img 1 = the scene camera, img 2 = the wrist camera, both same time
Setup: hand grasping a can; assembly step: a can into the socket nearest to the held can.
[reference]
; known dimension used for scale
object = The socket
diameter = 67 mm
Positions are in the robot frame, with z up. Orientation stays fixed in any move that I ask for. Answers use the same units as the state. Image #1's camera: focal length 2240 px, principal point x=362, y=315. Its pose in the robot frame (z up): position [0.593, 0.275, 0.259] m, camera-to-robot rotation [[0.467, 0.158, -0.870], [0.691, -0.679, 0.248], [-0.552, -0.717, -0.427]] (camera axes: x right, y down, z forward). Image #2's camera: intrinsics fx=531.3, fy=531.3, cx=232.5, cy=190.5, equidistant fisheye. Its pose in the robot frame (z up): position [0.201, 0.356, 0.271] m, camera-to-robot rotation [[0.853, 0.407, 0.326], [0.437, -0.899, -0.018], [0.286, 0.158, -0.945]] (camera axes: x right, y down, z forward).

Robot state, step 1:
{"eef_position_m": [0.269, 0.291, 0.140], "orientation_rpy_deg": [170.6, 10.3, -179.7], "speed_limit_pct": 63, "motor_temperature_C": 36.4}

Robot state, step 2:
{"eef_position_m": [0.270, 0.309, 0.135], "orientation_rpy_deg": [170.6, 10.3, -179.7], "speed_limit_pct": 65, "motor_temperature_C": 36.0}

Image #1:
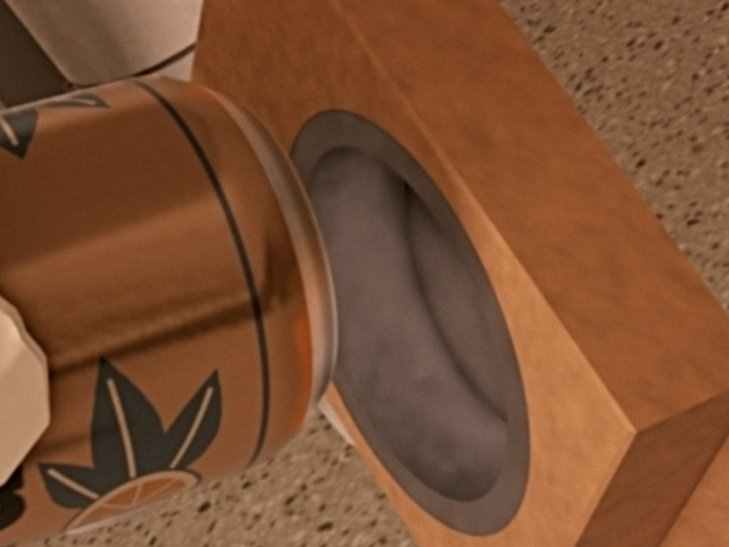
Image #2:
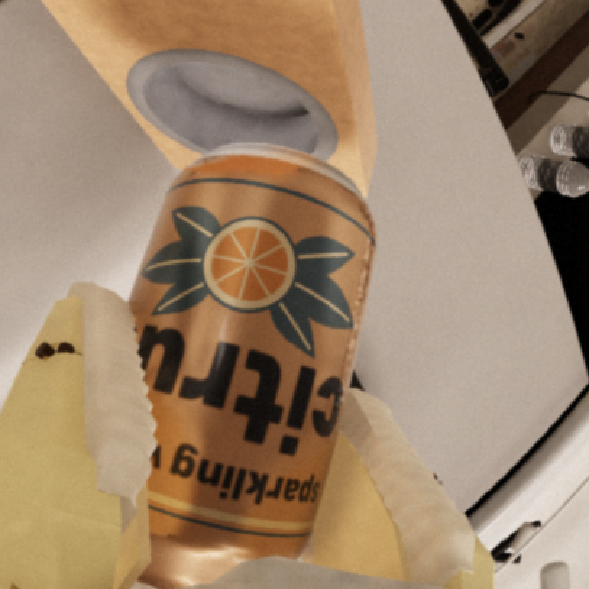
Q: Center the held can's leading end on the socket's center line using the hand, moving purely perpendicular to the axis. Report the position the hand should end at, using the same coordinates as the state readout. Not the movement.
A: [0.255, 0.299, 0.111]
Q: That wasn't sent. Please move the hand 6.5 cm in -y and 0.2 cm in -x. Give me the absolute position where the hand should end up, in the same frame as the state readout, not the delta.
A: [0.268, 0.244, 0.135]
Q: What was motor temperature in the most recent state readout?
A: 36.0 C
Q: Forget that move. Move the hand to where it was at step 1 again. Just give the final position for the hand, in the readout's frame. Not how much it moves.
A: [0.269, 0.291, 0.140]
